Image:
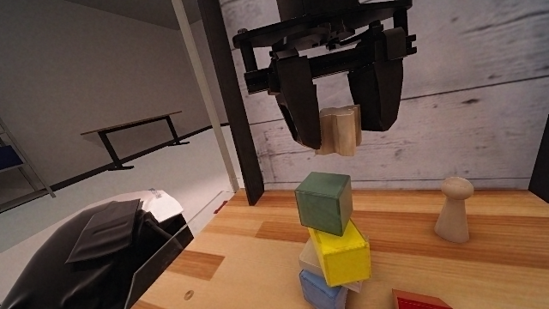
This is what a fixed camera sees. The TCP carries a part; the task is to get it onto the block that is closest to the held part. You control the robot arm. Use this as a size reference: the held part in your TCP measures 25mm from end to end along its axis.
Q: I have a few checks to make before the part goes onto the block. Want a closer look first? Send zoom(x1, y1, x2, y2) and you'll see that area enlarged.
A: zoom(230, 70, 410, 250)
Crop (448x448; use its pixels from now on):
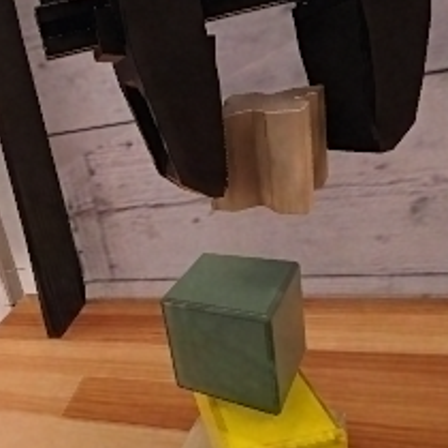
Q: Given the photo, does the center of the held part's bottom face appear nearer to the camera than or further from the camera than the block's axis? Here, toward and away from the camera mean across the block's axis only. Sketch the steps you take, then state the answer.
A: Lower end at (270, 193), block at (230, 279)
Gap along the axis ≈ 19.3 mm
Pushed straight on, it lands at (277, 257)
Its miss has a component of 17.3 px further from the camera
Scale that way ≈ 1.77 px/mm
Offset = 17.3 / 1.77 = 9.8 mm
=> further
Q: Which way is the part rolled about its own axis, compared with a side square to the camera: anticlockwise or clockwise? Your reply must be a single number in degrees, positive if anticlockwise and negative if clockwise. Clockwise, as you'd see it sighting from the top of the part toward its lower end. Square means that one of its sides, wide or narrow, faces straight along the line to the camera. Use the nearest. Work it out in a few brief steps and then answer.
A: Across its lower end, its midline runs from (226, 193) to (319, 194)
Square to the camera, that would run from (223, 198) to (320, 188)
So it's rolled about 18° clockwise
=> -18
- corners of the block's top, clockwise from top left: (201, 250), (300, 258), (269, 318), (157, 299)
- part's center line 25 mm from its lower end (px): (261, 100)
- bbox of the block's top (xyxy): [157, 250, 300, 318]
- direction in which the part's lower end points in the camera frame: [0.22, 0.91, 0.36]
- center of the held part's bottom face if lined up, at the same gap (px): (220, 213)
